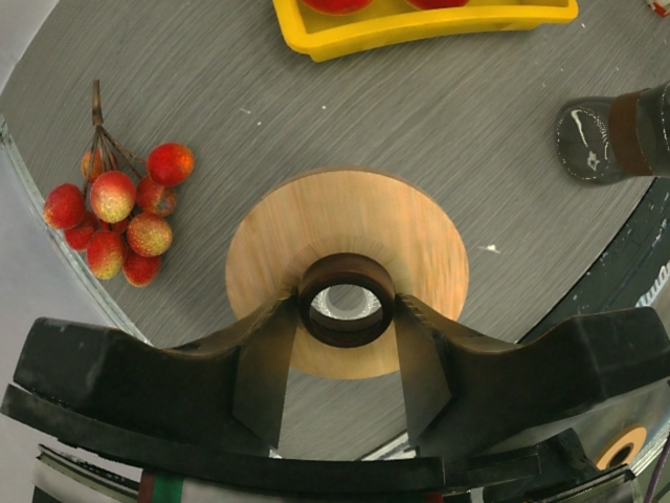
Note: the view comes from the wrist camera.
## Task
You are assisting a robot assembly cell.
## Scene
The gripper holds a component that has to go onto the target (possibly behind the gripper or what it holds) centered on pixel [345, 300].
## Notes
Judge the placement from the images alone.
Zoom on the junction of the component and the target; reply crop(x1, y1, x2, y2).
crop(150, 110, 490, 450)
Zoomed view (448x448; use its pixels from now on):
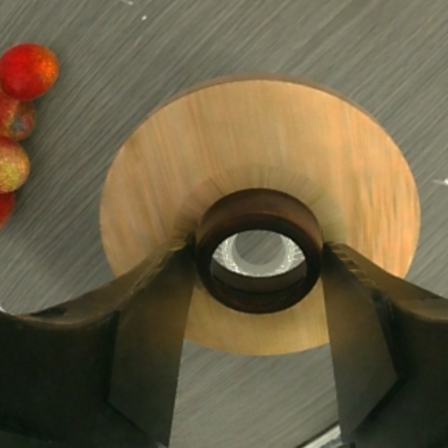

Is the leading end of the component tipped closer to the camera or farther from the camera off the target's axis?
closer

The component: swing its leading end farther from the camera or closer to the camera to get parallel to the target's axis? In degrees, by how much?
15° farther

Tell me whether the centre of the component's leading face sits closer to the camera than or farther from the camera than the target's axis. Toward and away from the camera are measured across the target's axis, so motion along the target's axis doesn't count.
closer

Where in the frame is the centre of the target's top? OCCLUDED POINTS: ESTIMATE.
x=258, y=251

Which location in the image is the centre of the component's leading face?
x=259, y=228

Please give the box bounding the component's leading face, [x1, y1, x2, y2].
[109, 73, 410, 336]

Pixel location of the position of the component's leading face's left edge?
x=110, y=221

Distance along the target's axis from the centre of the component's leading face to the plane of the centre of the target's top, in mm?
25.3 mm

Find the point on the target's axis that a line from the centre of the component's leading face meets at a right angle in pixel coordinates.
x=257, y=272

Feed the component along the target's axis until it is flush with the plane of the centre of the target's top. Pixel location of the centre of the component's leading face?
x=260, y=211
